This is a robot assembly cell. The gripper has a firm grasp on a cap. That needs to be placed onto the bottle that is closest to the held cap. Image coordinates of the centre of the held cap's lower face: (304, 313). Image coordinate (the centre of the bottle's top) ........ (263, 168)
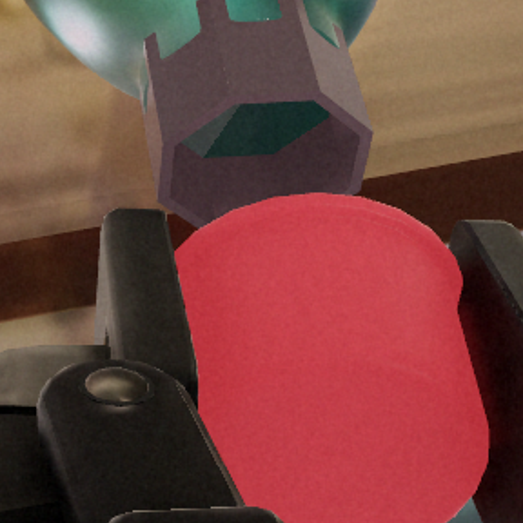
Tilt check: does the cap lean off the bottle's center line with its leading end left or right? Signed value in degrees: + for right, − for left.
3
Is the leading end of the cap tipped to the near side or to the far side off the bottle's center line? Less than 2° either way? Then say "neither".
Far side
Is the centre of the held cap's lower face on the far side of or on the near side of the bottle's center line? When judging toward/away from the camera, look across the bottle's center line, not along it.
Near side
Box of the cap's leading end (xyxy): [144, 190, 464, 422]
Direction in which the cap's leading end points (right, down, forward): [0.01, -0.60, 0.80]
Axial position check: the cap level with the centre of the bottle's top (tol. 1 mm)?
No
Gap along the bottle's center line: 0.0240 m
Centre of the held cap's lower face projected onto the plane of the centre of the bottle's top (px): (261, 145)
